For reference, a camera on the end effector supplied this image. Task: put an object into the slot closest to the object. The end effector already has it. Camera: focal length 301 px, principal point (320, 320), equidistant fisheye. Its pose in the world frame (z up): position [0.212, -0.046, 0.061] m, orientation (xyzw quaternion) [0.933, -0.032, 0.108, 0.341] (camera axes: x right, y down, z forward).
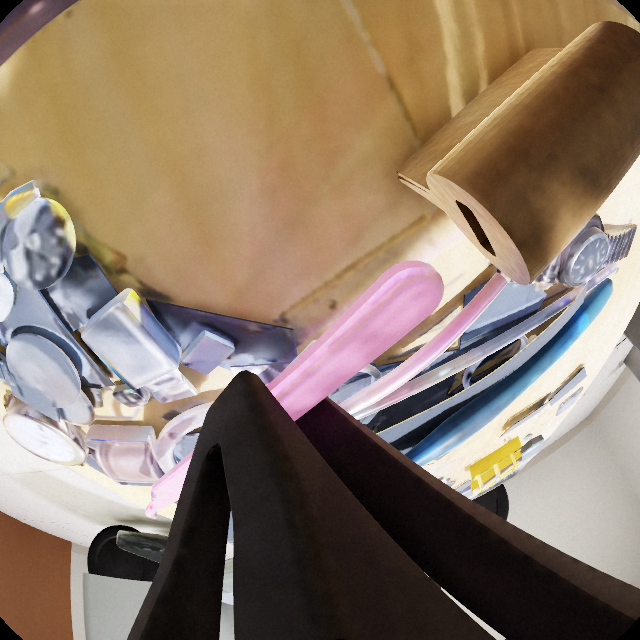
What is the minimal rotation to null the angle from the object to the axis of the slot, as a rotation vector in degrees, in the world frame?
[-1, 1, 0]
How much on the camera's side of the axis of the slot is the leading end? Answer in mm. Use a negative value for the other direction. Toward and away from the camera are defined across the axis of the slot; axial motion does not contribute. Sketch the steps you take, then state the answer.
Leading end at (437, 271), slot at (477, 230)
Gap along the axis ≈ 9.4 mm
Pushed straight in, it lands at (482, 228)
Its miss has a component of 4.3 px closer to the camera
Scale that way ≈ 1.47 px/mm
Offset = 4.3 / 1.47 = 2.9 mm
So: 2.9
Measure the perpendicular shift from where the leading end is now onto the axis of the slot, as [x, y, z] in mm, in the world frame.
[1.4, -1.3, -2.3]
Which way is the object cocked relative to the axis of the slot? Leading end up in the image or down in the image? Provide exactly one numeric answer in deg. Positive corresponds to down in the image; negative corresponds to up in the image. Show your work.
Leading end at (437, 271)
50 mm back along its center line: (241, 437)
If it were straight, that would be at (241, 440)
The difference has a component of 2.8 px up in the image
At about 4.7 px/mm, that's 2.8 / 4.7 = 0.6 mm
Its back end leans asin(0.6 / 50) = 1° that way, so its leading end points down in the image
So: 1
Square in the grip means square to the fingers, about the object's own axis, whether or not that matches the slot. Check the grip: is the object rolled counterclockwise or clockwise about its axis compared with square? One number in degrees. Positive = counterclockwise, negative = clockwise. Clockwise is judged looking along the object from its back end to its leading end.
-2
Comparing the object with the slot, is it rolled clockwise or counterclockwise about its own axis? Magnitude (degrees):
counterclockwise, 2°
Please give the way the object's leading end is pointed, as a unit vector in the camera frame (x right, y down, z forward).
[0.68, -0.64, -0.36]
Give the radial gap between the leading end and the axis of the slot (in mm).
2.9 mm
